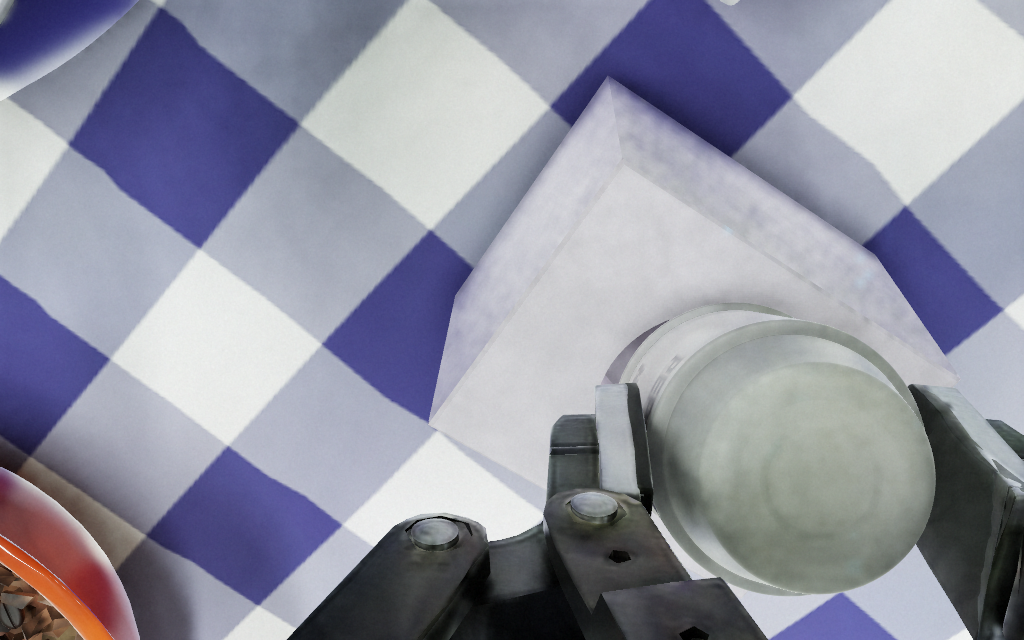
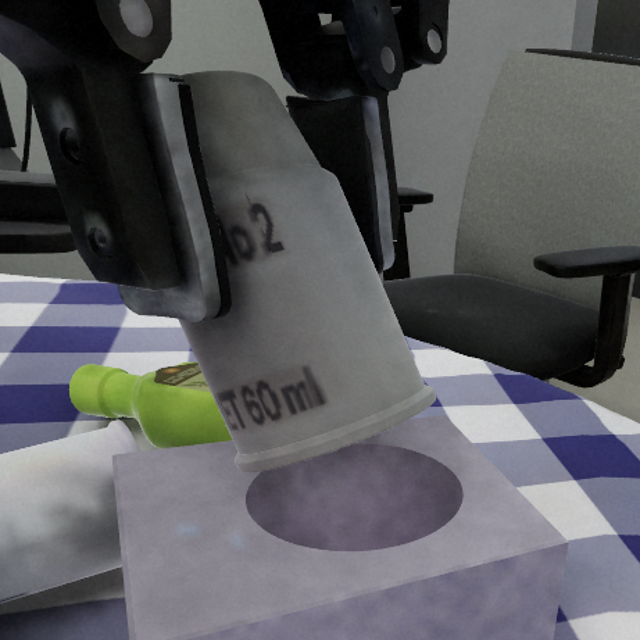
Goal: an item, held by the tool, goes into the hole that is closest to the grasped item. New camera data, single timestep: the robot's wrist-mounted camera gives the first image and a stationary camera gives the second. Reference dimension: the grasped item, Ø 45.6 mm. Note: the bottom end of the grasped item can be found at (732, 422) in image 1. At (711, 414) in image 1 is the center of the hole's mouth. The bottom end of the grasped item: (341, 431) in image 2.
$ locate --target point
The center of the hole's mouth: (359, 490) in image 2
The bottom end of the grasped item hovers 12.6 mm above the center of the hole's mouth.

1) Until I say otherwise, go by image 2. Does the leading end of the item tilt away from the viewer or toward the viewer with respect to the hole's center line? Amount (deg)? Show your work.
If it were straight, the item would be seen about 64° from end-on
It's seen about 82° from end-on
Its back end leans 82 - 64 = 18° away from the viewer, so its leading end points toward the viewer
Final answer: toward, 18 degrees
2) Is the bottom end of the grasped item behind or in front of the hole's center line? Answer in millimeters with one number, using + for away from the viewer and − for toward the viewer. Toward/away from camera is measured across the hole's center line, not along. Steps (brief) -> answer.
Image 2: leading end at (341, 431), hole at (359, 490)
Image 1: leading end at (732, 422), hole at (711, 414)
Let g be the gap along the axis, d the offset away from image 2's camera, and s the offset to the right in image 2
s ≈ -3.5 mm
In image 2 it looks 13.6 mm out along the axis: 0.86 g + 0.52 d + 0.01 s = 13.6
In image 1 it looks 3.5 mm across the axis (right is positive): 0.9 d + 0.43 s = 3.5
Solving: g = 12.5 mm, d = 5.6 mm
Final answer: 5.6
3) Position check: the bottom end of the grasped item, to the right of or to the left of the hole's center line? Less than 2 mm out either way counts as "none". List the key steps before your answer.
Leading end at (341, 431), hole at (359, 490)
Gap along the axis ≈ 12.6 mm
Pushed straight in, it lands at (343, 479)
Its miss has a component of 15.7 px to the left
Scale that way ≈ 4.49 px/mm
Offset = 15.7 / 4.49 = 3.5 mm
Final answer: left
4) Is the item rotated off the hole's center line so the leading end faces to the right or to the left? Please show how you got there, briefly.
Leading end at (341, 431)
50 mm back along its center line: (242, 204)
If it were straight, that would be at (331, 196)
The difference has a component of 96.5 px to the left
At about 5.52 px/mm, that's 96.5 / 5.52 = 17.5 mm
Its back end leans asin(17.5 / 50) = 20° that way, so its leading end points to the right
Final answer: right
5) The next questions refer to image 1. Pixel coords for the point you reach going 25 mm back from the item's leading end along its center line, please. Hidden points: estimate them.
(755, 437)
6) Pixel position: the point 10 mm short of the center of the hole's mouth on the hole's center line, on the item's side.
(718, 441)
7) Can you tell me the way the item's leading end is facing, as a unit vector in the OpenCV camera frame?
[0.06, 0.00, 1.00]
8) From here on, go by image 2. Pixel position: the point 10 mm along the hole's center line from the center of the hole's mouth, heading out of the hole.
(358, 452)
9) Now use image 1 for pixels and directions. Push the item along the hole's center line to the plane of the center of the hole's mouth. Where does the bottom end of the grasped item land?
(723, 388)
